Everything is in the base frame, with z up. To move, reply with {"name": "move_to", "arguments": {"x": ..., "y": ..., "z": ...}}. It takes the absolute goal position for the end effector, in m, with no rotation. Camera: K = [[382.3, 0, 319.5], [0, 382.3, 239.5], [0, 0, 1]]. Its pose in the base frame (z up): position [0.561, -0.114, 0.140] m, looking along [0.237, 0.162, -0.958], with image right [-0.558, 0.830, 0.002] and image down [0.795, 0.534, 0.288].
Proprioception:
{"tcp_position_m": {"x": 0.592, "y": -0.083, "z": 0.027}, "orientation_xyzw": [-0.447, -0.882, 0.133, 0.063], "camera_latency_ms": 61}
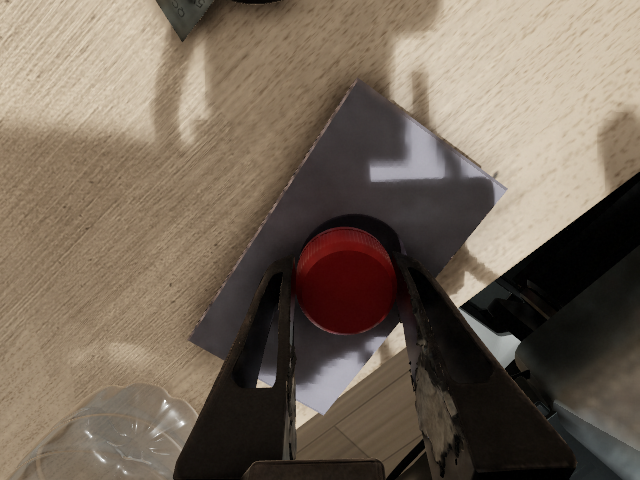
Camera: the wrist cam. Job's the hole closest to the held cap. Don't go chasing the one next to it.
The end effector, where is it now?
{"x": 0.592, "y": -0.083, "z": 0.027}
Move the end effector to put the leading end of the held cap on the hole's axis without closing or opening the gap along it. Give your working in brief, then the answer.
Now at {"x": 0.592, "y": -0.083, "z": 0.027}
Move by {"x": -0.003, "y": 0.002, "z": 0.000}
x: 0.592 - 0.003 = 0.589
y: -0.083 + 0.002 = -0.081
z: 0.027 + 0.000 = 0.027
Answer: {"name": "move_to", "arguments": {"x": 0.589, "y": -0.081, "z": 0.027}}
